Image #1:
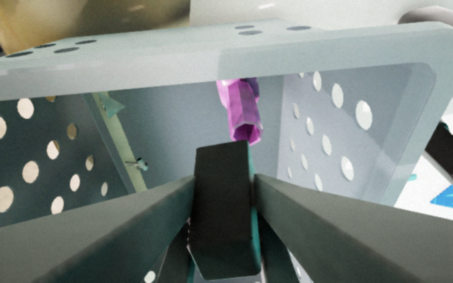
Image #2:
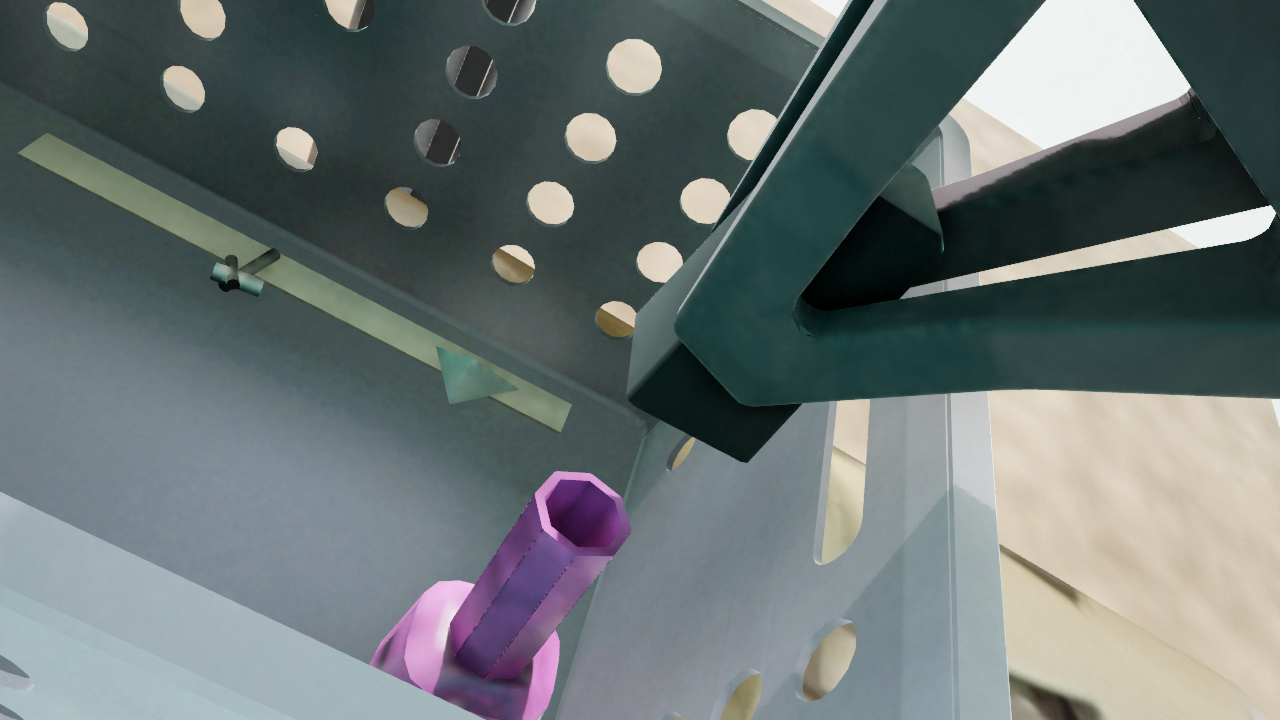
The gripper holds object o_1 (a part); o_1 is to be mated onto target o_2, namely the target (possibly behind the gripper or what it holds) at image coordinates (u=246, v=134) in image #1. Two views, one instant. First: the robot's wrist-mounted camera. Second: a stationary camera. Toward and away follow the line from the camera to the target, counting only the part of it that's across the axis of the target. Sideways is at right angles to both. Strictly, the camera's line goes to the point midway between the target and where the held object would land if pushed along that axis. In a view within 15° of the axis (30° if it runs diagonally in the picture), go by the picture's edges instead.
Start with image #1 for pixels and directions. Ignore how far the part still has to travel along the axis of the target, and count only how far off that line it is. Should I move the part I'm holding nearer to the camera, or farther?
I should move it farther.
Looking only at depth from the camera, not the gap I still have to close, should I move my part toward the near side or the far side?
Toward the far side.
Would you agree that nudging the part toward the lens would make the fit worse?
Yes
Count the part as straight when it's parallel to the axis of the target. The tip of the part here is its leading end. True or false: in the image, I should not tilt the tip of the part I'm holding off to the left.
False
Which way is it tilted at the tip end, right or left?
right
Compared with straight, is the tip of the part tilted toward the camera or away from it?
The tip is tilted 6° away from the camera.
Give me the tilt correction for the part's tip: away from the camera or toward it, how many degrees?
Toward the camera, 6°
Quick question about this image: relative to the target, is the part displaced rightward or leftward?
It's displaced leftward.
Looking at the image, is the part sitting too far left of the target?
Yes
